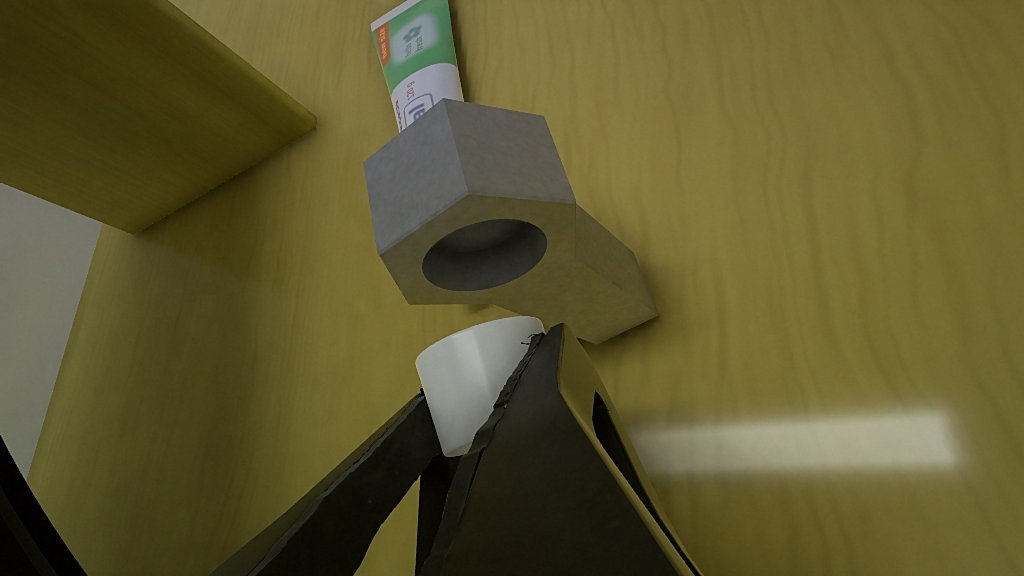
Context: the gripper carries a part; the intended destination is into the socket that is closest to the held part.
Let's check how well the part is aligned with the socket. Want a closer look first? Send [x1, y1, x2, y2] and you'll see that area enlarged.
[250, 90, 610, 450]
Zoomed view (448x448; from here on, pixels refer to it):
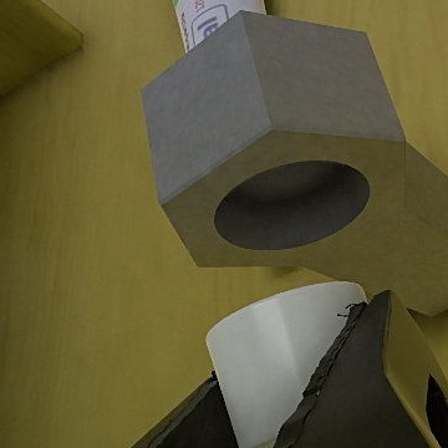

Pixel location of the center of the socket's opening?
(293, 209)

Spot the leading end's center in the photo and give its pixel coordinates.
(285, 314)

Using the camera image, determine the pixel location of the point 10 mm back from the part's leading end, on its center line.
(305, 376)

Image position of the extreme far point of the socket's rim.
(301, 246)

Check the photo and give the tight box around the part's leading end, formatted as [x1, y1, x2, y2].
[204, 280, 362, 345]

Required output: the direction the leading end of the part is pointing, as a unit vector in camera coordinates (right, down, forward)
[-0.32, -0.89, 0.33]

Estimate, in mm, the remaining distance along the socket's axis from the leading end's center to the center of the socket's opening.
18.3 mm

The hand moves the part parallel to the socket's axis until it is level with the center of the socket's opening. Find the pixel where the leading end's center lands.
(261, 216)

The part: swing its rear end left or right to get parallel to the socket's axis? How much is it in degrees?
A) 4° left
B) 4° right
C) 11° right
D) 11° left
A

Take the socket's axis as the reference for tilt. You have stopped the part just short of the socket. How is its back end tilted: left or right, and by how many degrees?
Right, 4°

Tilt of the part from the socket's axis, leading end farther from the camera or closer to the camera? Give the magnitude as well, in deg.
8° closer

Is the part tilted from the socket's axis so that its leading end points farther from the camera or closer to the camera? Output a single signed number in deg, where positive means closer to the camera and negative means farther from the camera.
8
